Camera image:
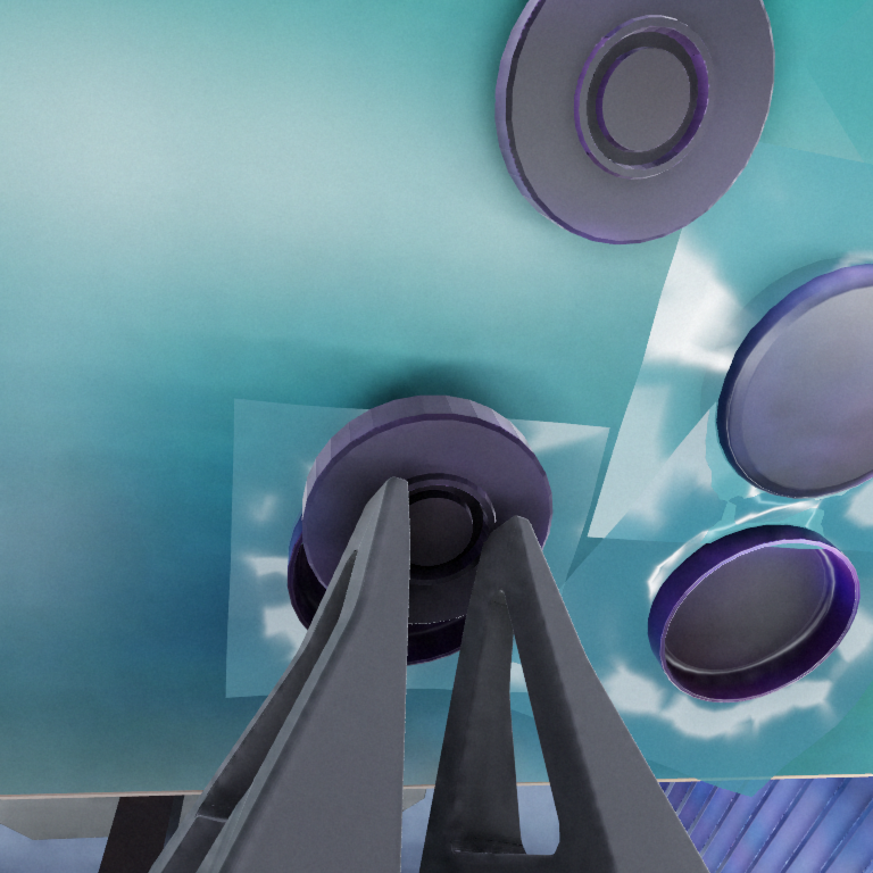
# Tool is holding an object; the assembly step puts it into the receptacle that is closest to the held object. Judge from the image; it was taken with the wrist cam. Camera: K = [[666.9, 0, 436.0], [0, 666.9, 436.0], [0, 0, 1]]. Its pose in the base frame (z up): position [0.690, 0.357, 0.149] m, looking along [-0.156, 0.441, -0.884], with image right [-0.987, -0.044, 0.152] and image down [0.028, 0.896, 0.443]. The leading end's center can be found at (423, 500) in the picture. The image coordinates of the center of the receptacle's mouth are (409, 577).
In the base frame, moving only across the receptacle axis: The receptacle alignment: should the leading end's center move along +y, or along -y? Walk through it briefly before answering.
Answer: Move right ≈ -7.4 mm, along [-0.98, -0.20, 0.00]
Move farther from the camera ≈ 26.5 mm, along [-0.20, 0.98, 0.00]
y: -7.4 × -0.2 + 26.5 × 0.98 = 27.4 mm
Answer: +y

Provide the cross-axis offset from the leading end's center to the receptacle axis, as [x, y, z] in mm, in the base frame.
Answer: [1.9, 27.5, 0.0]

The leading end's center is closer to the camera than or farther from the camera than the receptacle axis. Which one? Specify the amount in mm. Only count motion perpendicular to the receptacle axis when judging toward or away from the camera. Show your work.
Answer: Leading end at (423, 500), receptacle at (409, 577)
Gap along the axis ≈ 6.7 mm
Pushed straight in, it lands at (419, 485)
Its miss has a component of 87.4 px closer to the camera
Scale that way ≈ 3.3 px/mm
Offset = 87.4 / 3.3 = 26.5 mm
Answer: Closer, 26.5 mm

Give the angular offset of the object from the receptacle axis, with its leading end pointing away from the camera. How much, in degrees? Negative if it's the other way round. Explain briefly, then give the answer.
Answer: Leading end at (423, 500)
10 mm back along its center line: (430, 524)
If it were straight, that would be at (429, 524)
The difference has a component of 0.7 px farther from the camera
At about 3.78 px/mm, that's 0.7 / 3.78 = 0.2 mm
Its tail end leans asin(0.2 / 10) = 1° that way, so its leading end points closer to the camera
Answer: -1

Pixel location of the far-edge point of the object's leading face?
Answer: (441, 588)

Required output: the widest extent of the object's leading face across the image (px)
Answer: 234 px

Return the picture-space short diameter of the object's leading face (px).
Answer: 195 px

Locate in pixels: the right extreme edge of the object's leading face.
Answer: (536, 475)

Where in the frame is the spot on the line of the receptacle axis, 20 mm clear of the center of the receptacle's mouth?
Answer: (419, 631)

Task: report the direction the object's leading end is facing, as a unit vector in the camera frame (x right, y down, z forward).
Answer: [-0.16, -0.46, 0.88]

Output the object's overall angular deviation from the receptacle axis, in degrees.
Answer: 1°
